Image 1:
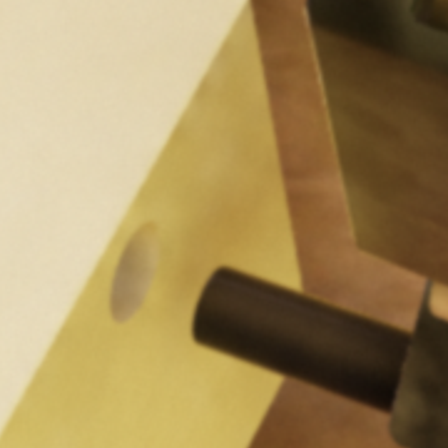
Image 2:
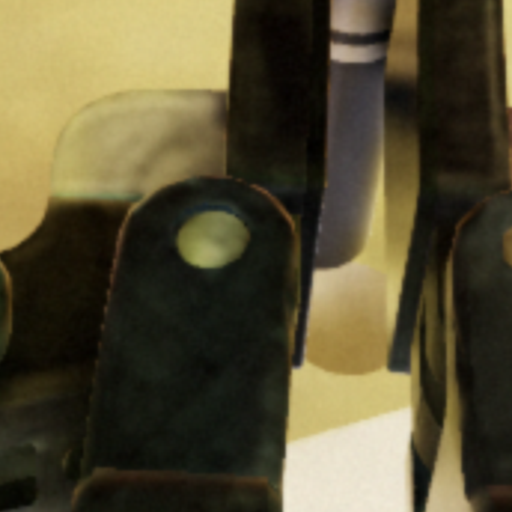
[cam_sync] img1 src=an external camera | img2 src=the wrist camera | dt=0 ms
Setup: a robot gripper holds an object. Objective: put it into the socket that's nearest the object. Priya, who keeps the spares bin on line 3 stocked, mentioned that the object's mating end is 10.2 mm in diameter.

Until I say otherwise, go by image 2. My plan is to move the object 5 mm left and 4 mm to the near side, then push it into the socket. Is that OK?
Not yet. That move goes the wrong way. Shift the object 5 mm right and 4 mm to the near side. Then push it straight in.
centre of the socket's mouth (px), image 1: (135, 272)
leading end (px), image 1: (207, 303)
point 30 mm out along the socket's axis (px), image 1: (368, 352)
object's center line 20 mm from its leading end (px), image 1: (361, 358)
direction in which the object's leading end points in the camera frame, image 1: [-0.90, -0.33, 0.29]
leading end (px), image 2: (316, 229)
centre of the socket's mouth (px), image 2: (347, 317)
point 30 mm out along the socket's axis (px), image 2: (391, 127)
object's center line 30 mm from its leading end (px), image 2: (349, 16)
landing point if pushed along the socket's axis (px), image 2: (307, 275)
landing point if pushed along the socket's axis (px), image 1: (150, 283)
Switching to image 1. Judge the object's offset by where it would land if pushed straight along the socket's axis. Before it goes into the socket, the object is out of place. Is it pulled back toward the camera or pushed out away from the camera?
Pushed out
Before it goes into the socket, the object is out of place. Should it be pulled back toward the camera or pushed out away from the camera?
Pulled back
